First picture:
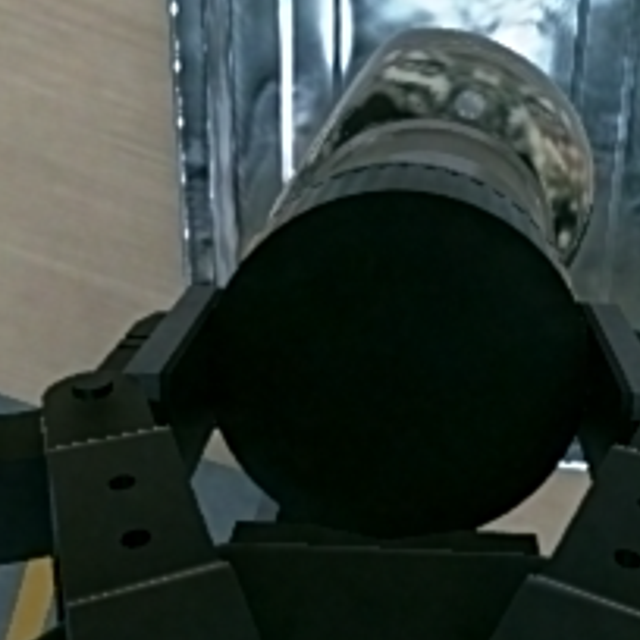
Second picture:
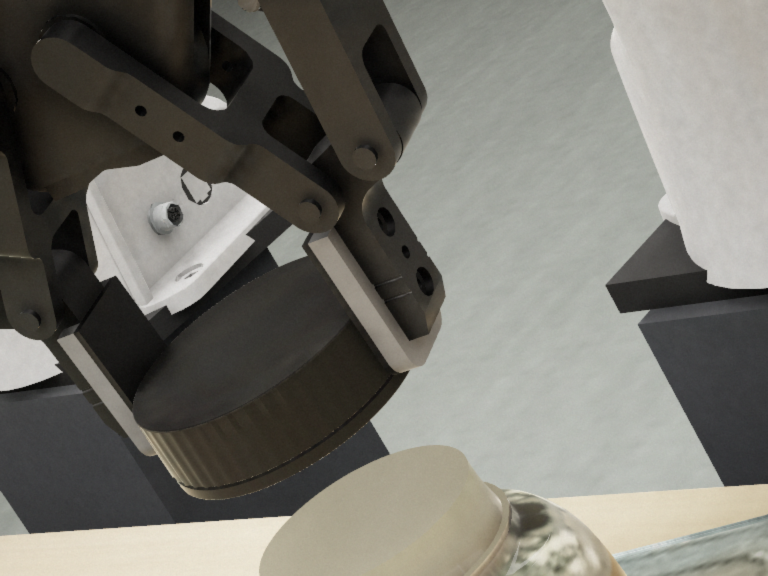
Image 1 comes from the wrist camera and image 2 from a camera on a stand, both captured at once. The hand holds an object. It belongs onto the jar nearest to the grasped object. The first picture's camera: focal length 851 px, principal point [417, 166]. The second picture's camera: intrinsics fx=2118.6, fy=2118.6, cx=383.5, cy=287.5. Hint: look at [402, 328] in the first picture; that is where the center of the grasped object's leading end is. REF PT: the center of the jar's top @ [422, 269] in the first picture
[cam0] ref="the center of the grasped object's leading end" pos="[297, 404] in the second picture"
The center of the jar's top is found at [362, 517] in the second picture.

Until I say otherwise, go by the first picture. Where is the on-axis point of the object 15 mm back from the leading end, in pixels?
[399, 365]

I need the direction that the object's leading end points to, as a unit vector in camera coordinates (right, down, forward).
[0.01, -0.22, 0.97]

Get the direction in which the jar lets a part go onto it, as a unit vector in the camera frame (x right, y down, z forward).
[0.03, -0.30, 0.95]

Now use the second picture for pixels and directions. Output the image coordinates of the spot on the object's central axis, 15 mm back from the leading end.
[261, 352]

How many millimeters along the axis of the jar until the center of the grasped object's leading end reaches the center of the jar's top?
34 mm

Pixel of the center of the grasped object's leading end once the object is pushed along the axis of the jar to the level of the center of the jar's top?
[369, 522]

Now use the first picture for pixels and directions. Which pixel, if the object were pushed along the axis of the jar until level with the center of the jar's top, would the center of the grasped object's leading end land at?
[408, 254]

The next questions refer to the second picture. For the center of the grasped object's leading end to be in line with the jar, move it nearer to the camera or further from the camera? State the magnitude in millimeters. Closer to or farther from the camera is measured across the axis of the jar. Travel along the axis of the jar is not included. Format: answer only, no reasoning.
further, 5 mm

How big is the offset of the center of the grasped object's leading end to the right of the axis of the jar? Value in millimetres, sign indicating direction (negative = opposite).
1

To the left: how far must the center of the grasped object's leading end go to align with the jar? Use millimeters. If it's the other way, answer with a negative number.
1

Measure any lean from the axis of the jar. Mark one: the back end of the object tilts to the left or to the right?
left

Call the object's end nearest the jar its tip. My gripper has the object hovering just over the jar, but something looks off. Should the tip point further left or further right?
Further left.

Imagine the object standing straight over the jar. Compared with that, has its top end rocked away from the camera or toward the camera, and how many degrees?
Toward the camera, 4 degrees.
